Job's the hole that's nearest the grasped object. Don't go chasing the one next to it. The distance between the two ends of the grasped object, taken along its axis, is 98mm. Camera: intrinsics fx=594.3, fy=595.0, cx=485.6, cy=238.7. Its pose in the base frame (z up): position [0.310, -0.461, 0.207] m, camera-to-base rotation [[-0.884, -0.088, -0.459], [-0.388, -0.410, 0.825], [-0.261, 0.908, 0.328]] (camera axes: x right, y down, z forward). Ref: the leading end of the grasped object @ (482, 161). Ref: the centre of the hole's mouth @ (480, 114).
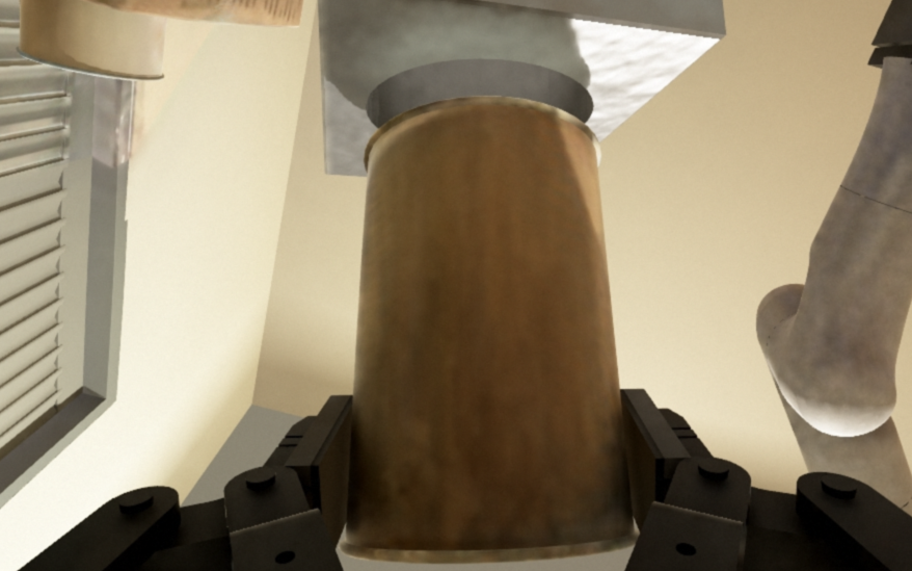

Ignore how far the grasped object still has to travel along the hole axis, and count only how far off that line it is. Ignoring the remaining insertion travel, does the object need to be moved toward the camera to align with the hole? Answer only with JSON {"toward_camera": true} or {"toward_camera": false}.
{"toward_camera": false}

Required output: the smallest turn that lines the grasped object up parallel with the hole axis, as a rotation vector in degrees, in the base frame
[-9, -3, -2]

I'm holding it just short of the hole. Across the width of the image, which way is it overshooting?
To the right.

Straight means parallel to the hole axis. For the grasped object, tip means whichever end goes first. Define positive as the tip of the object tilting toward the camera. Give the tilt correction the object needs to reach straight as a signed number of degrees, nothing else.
9

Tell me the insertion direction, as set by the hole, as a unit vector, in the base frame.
[0.00, 0.58, -0.81]

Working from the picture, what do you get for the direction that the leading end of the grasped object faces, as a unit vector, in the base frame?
[-0.06, 0.69, -0.72]

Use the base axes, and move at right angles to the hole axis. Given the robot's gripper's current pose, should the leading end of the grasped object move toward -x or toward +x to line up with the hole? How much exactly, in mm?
-x, 1.8 mm

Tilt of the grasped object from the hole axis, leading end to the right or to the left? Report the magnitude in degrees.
Left, 1 degree
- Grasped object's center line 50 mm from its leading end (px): (488, 334)
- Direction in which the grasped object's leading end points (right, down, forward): [-0.03, -0.93, 0.36]
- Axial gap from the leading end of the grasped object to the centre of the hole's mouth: 16.6 mm
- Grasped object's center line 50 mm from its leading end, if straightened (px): (485, 338)
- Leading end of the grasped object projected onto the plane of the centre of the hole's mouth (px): (482, 107)
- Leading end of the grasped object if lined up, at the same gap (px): (480, 167)
